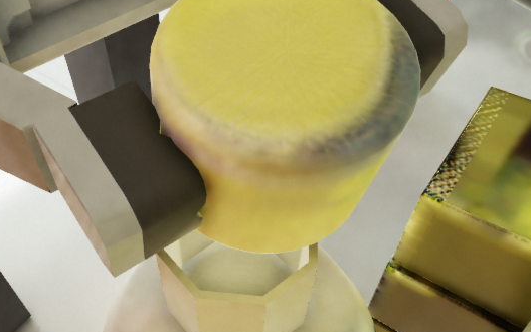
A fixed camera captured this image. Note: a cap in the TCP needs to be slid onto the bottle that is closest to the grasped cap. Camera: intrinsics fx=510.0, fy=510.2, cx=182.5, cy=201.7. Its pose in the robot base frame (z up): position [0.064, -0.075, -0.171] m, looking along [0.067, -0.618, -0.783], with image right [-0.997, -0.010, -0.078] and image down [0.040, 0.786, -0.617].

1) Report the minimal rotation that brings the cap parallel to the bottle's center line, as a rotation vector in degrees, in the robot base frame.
[10, 5, 0]
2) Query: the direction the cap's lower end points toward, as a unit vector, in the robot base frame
[0.08, -0.18, -0.98]
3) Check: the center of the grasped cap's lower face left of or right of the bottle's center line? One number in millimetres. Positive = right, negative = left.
3.2
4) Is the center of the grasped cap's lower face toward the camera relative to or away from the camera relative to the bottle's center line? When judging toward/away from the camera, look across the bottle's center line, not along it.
Away
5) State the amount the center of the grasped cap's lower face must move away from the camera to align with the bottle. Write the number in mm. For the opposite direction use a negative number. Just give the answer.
-8.5
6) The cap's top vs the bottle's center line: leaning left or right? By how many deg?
6 degrees right
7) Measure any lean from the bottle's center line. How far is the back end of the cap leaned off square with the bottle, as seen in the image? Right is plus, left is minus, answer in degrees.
6°
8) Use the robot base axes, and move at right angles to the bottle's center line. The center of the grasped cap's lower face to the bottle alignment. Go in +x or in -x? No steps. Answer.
+x
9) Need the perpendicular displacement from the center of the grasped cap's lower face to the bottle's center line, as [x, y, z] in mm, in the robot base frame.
[4.0, 8.1, 0.0]
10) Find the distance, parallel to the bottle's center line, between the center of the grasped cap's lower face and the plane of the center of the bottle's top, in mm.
8.1 mm
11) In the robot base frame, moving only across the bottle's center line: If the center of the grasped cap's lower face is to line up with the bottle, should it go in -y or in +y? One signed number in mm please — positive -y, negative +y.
-8.1
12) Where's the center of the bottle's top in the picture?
(237,230)
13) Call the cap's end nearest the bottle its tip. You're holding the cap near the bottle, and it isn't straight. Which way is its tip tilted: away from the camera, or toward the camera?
away
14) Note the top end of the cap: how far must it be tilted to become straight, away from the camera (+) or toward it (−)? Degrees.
10°
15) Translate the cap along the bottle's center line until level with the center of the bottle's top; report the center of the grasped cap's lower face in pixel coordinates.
(257,192)
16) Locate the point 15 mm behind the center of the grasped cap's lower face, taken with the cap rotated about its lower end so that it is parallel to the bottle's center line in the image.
(263,89)
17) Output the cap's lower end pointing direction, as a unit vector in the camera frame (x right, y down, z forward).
[0.00, 0.47, 0.89]
